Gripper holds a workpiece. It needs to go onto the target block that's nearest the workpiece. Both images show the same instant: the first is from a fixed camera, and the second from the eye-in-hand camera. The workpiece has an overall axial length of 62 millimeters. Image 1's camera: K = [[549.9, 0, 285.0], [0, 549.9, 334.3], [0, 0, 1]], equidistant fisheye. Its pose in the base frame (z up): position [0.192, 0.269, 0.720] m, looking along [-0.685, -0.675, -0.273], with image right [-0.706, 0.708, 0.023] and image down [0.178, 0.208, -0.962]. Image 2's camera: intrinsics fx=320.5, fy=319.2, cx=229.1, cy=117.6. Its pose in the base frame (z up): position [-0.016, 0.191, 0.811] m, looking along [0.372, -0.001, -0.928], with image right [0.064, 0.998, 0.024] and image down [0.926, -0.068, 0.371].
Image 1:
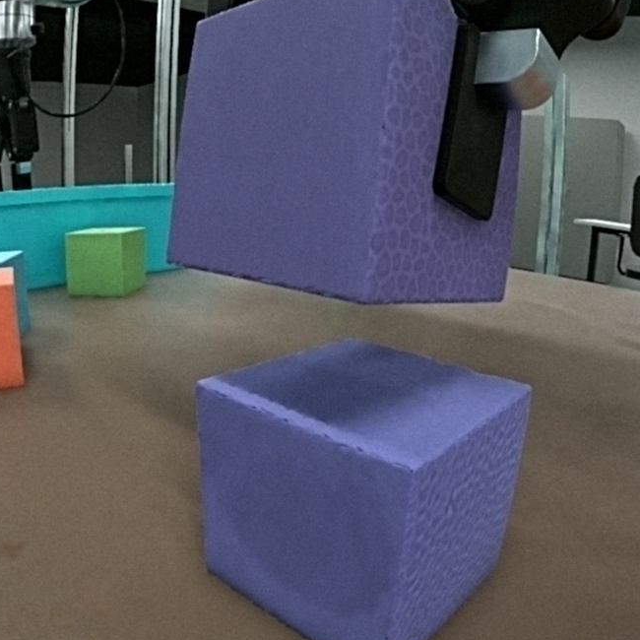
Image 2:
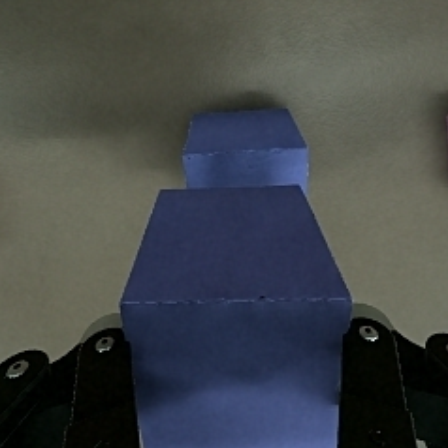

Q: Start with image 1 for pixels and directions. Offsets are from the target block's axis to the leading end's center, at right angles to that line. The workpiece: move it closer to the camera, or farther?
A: Closer
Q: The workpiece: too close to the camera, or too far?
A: Too far
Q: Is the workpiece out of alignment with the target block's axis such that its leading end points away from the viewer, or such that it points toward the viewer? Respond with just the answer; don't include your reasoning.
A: Toward
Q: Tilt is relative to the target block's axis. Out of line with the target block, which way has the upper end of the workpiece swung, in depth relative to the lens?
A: Away from the lens
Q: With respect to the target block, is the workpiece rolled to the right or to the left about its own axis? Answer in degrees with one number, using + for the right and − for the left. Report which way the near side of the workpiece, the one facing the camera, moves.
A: -1.1
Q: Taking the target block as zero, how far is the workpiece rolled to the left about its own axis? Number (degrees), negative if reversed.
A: 1.1
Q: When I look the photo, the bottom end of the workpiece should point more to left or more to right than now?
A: right
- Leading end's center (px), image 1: (338, 282)
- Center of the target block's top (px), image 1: (372, 383)
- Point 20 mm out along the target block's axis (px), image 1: (378, 302)
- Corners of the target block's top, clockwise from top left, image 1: (192, 379), (351, 334), (535, 383), (410, 473)
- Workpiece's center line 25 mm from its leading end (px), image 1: (351, 177)
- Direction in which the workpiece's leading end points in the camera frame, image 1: [-0.11, 0.98, 0.19]
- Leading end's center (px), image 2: (232, 244)
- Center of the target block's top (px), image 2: (248, 203)
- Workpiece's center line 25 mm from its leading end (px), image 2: (234, 286)
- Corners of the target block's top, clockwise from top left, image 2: (181, 155), (309, 147), (306, 245), (194, 253)
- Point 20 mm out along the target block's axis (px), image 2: (251, 230)
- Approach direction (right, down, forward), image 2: [-0.02, -0.37, 0.93]
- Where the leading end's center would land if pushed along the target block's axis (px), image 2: (231, 210)
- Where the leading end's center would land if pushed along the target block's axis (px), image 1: (334, 377)
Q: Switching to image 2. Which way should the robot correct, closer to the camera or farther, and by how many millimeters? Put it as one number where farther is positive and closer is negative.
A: -3.5 mm
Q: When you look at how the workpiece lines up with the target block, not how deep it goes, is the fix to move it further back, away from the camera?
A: No
